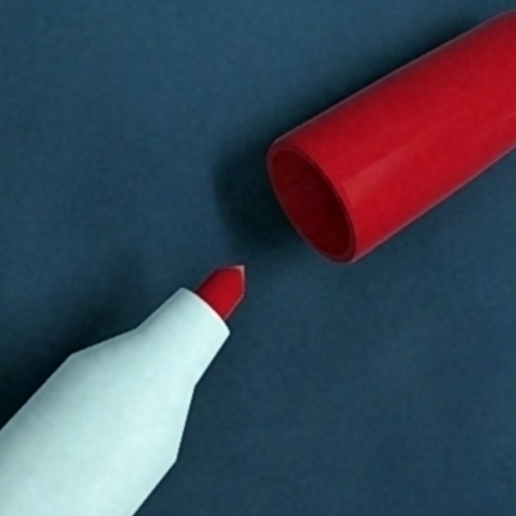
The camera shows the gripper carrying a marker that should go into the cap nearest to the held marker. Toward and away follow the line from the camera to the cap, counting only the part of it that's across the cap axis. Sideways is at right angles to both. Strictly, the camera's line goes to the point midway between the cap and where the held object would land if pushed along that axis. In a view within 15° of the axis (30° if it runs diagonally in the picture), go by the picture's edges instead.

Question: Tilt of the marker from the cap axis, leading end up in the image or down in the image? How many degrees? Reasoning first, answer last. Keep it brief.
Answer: Leading end at (243, 265)
20 mm back along its center line: (111, 419)
If it were straight, that would be at (77, 373)
The difference has a component of 57.3 px down in the image
At about 10.82 px/mm, that's 57.3 / 10.82 = 5.3 mm
Its tail end leans asin(5.3 / 20) = 15° that way, so its leading end points up in the image
Answer: up, 15°

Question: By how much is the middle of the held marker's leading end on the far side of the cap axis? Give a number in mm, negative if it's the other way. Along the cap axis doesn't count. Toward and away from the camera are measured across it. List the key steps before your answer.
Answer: Leading end at (243, 265), cap at (309, 202)
Gap along the axis ≈ 12.3 mm
Pushed straight in, it lands at (330, 208)
Its miss has a component of 14.9 px towards the camera
Scale that way ≈ 3.56 px/mm
Offset = 14.9 / 3.56 = 4.2 mm
Answer: -4.2
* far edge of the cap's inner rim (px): (290, 215)
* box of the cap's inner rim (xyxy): [272, 149, 349, 255]
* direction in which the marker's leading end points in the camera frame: [0.65, -0.62, 0.44]
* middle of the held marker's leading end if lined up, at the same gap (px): (225, 256)
